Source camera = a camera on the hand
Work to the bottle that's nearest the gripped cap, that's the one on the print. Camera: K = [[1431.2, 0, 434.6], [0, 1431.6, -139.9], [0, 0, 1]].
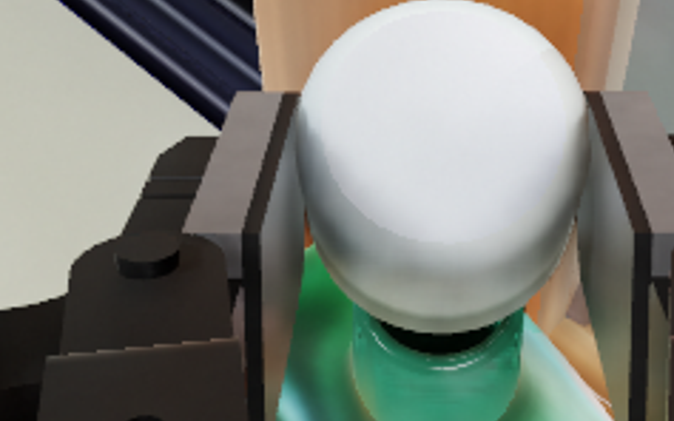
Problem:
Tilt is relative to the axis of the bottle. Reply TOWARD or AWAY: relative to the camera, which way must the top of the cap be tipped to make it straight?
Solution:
AWAY

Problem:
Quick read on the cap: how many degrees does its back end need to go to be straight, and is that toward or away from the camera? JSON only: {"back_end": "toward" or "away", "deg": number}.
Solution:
{"back_end": "away", "deg": 13}

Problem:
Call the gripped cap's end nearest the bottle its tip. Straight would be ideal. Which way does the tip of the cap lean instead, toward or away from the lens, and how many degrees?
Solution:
Away from the lens, 13°
